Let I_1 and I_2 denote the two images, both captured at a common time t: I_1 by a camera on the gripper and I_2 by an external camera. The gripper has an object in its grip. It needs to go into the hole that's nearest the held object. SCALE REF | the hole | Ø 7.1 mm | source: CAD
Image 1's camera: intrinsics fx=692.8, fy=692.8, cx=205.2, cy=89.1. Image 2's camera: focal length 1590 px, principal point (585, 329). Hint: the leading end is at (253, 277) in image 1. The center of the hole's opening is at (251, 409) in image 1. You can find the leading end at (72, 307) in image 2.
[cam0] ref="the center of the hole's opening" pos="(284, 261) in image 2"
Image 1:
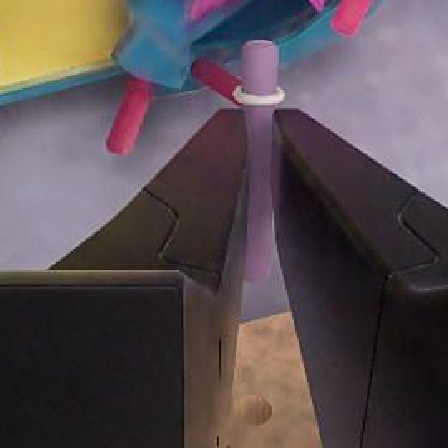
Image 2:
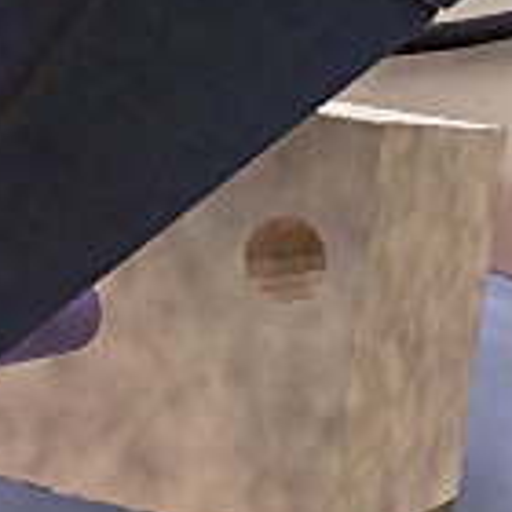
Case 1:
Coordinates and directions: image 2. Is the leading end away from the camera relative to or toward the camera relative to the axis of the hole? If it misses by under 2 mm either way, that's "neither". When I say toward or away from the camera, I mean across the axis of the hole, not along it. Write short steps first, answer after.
Image 2: leading end at (72, 307), hole at (284, 261)
Image 1: leading end at (253, 277), hole at (251, 409)
Let g be the gap along the axis, d the offset away from image 2's camera, and s the offset downward in image 2
s ≈ 1.3 mm
In image 2 it looks 13.4 mm out along the axis: 0.47 g + 0.88 d - 0.01 s = 13.4
In image 1 it looks 20.1 mm out along the axis: 0.72 g + 0.45 d + 0.52 s = 20.1
Solving: g = 26.2 mm, d = 1.3 mm
Answer: neither
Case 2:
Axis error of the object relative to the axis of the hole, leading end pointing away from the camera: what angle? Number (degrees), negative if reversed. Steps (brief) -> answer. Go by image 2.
If it were straight, the object would be seen about 36° from end-on
It's seen about 37° from end-on
Its tail end leans 37 - 36 = 1° away from the camera, so its leading end points toward the camera
Answer: -1
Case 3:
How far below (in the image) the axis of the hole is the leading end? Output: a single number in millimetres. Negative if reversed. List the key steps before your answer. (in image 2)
Leading end at (72, 307), hole at (284, 261)
Gap along the axis ≈ 26.2 mm
Pushed straight in, it lands at (273, 279)
Its miss has a component of 16.3 px down in the image
Scale that way ≈ 12.79 px/mm
Offset = 16.3 / 12.79 = 1.3 mm
Answer: 1.3
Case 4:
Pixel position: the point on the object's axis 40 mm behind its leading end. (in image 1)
(260, 43)
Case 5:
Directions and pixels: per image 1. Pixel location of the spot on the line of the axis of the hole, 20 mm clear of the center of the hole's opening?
(252, 314)
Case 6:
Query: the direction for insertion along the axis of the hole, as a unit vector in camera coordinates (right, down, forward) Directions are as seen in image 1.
[0.01, 0.95, 0.32]
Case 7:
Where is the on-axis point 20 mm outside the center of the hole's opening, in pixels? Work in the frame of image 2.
(141, 278)
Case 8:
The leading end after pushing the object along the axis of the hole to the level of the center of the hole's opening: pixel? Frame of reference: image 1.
(252, 402)
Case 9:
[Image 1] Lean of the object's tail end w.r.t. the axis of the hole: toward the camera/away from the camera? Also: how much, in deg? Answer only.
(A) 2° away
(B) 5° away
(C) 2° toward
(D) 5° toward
A
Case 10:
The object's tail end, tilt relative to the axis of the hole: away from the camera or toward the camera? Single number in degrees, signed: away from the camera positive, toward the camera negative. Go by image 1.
2
